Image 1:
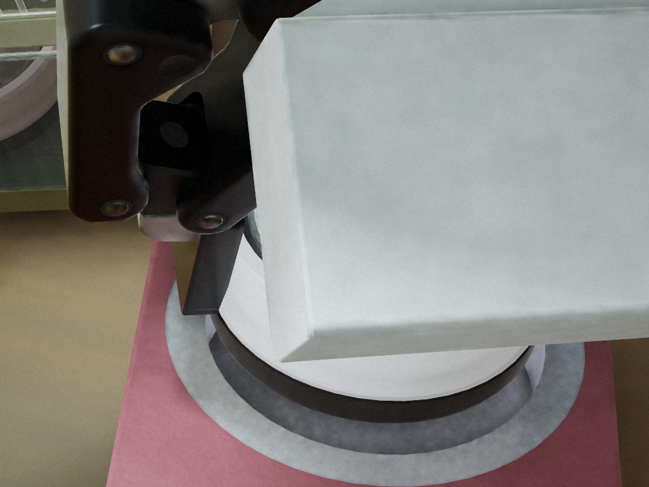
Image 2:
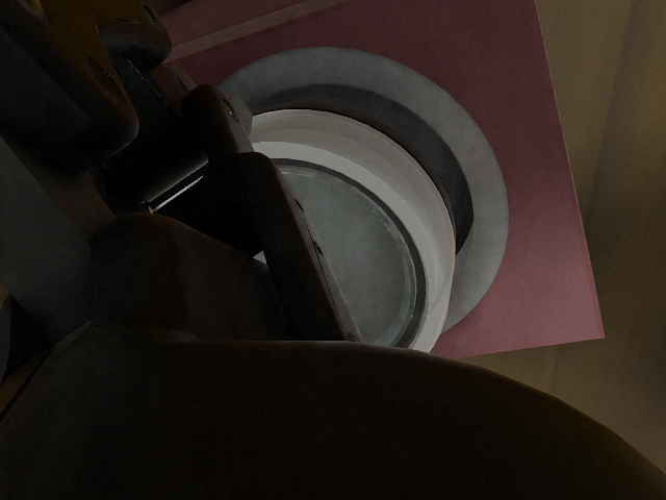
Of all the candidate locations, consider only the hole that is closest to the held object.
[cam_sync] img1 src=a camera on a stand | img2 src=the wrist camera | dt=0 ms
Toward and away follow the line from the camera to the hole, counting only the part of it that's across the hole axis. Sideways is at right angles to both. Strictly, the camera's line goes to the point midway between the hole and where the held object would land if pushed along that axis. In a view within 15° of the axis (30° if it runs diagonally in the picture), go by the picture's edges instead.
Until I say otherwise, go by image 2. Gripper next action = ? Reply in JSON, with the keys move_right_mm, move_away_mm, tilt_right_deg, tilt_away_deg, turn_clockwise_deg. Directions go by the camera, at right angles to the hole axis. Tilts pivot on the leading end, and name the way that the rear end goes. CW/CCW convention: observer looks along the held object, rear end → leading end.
{"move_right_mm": 1.8, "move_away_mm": -3.4, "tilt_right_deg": 0, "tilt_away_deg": 0, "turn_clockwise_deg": 0}
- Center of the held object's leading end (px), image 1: x=372, y=306
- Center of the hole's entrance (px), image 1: x=376, y=328
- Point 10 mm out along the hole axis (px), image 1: x=381, y=294
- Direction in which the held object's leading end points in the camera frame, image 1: [-0.10, 0.76, 0.65]
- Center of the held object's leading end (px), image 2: x=319, y=231
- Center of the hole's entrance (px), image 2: x=333, y=219
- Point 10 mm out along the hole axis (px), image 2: x=324, y=237
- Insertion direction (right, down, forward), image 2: [0.22, -0.49, 0.84]
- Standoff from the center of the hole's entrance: 3 mm
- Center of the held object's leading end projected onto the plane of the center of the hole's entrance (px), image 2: x=322, y=225
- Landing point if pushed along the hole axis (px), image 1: x=371, y=316
